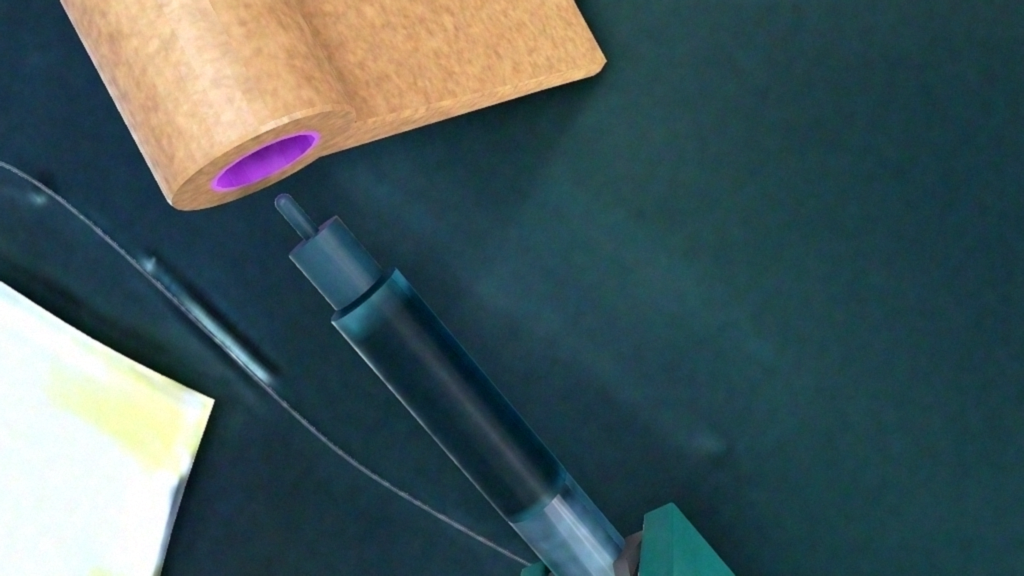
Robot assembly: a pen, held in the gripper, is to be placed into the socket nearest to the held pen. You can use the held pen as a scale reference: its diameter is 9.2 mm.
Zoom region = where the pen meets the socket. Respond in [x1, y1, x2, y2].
[90, 20, 520, 450]
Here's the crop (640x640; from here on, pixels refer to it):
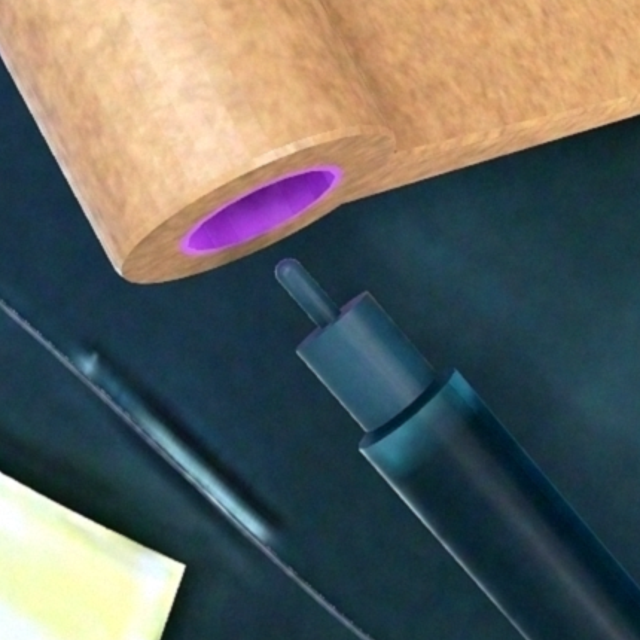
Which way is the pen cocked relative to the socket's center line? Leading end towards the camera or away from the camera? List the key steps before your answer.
If it were straight, the pen would be seen about 78° from end-on
It's seen about 92° from end-on
Its rear end leans 92 - 78 = 14° away from the camera, so its leading end points towards the camera
So: Towards
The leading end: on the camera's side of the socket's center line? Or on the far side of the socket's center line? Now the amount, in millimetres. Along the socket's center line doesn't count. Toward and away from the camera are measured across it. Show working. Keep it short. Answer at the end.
Leading end at [280, 261], socket at [262, 210]
Gap along the axis ≈ 4.3 mm
Pushed straight in, it lands at [251, 208]
Its miss has a component of 6.8 px towards the camera
Scale that way ≈ 3.48 px/mm
Offset = 6.8 / 3.48 = 2.0 mm
So: Camera's side, 2.0 mm
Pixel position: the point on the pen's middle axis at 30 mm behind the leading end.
[541, 565]
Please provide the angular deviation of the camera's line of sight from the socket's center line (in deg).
76°
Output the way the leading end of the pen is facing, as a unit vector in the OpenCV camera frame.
[-0.61, -0.75, -0.26]
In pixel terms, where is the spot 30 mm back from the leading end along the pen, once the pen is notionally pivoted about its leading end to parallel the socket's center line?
[479, 631]
